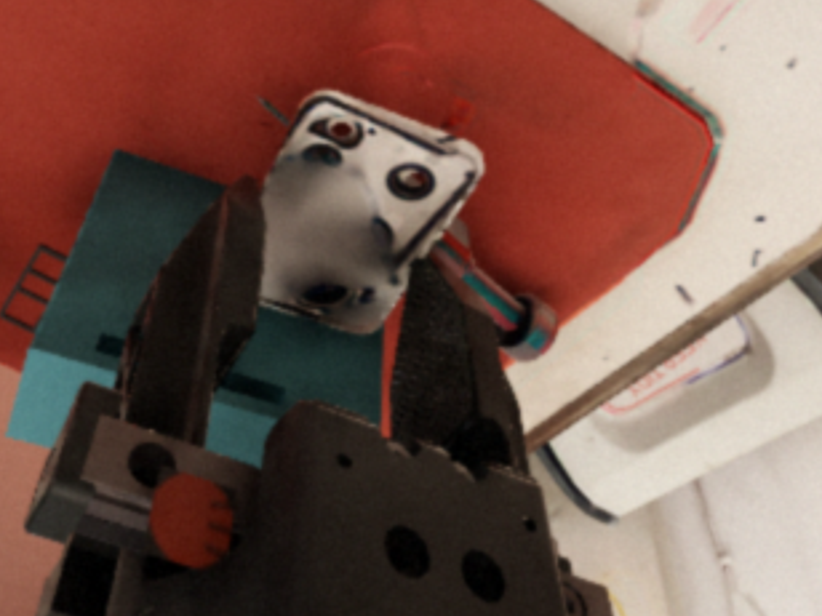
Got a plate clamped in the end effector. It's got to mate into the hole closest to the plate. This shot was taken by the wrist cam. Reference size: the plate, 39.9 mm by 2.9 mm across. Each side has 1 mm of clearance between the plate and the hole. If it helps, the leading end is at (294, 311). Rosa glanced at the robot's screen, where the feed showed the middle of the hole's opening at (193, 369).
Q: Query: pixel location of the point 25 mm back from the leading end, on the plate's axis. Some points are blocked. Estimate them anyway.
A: (333, 245)
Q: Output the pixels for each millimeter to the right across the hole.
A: 4.7
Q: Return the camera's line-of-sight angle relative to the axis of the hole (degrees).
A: 37 degrees
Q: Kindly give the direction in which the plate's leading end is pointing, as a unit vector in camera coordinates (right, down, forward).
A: [-0.37, 0.70, 0.62]
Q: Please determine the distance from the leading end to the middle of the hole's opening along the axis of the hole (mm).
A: 1.7 mm
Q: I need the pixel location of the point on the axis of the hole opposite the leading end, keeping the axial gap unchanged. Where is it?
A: (195, 365)
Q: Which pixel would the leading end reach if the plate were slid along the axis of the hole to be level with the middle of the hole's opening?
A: (292, 316)
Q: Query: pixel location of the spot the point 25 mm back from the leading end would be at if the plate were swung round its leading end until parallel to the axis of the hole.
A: (332, 242)
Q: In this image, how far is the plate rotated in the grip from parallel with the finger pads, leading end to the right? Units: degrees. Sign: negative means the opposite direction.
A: 6
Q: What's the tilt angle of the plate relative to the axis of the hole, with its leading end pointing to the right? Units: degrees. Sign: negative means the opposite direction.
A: -1
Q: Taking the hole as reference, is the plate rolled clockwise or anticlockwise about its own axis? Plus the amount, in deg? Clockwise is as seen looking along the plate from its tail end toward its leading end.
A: anticlockwise, 1 degree
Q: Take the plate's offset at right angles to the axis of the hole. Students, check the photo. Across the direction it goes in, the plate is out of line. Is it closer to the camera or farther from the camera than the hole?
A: Farther
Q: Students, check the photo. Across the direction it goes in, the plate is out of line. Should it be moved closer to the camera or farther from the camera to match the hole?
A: Closer
